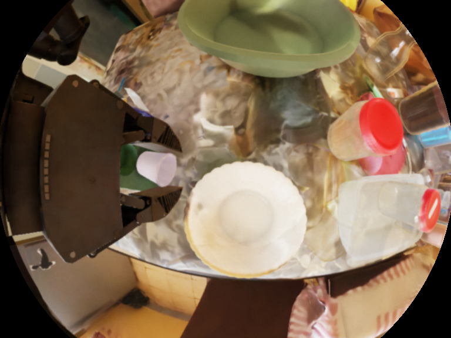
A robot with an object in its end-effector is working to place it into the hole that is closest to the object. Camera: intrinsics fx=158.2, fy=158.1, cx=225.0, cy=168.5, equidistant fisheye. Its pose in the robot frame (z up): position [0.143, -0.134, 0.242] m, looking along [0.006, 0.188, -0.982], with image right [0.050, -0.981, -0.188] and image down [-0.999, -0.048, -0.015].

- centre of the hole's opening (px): [126, 159]
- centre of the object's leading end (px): [144, 162]
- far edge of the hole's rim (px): [137, 162]
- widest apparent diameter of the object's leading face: 24 px
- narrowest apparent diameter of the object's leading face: 14 px
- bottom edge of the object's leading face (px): [141, 174]
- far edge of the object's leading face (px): [150, 164]
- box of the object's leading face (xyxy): [135, 151, 151, 174]
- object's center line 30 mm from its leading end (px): [162, 168]
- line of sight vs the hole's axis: 44°
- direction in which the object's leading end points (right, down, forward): [-0.95, -0.26, 0.19]
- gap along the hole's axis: 5 mm
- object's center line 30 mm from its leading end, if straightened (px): [162, 166]
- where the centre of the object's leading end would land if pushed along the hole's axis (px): [141, 162]
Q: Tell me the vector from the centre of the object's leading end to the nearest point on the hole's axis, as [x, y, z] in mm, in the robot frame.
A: [1.2, -0.2, 26.1]
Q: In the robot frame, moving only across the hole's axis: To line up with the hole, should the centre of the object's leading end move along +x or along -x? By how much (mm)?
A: +x, 1 mm
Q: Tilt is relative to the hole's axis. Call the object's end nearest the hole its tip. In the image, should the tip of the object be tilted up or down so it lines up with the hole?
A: down
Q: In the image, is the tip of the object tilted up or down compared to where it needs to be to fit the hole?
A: up
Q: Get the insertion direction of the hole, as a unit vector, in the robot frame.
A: [0.13, 0.99, 0.00]
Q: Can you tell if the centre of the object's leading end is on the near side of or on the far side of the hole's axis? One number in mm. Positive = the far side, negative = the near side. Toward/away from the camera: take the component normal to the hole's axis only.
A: 26
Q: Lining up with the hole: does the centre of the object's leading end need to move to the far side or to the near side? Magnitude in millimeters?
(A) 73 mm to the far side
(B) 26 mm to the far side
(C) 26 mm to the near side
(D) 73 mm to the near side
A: C
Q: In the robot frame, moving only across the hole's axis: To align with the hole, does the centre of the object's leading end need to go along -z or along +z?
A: +z
